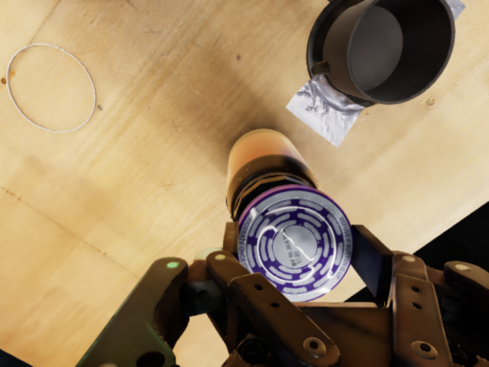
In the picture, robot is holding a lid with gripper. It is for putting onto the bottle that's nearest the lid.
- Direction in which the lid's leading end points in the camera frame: [-0.02, -0.12, 0.99]
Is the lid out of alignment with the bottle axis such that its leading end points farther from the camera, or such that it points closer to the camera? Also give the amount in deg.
15° farther
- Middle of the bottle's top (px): (279, 221)
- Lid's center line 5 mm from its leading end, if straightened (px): (293, 247)
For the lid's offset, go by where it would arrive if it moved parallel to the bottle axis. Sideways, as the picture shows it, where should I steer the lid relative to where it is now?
Further left
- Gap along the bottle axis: 26.4 mm
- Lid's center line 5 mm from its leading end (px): (293, 245)
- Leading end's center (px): (292, 242)
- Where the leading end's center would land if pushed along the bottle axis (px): (284, 219)
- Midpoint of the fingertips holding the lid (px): (290, 234)
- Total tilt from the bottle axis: 16°
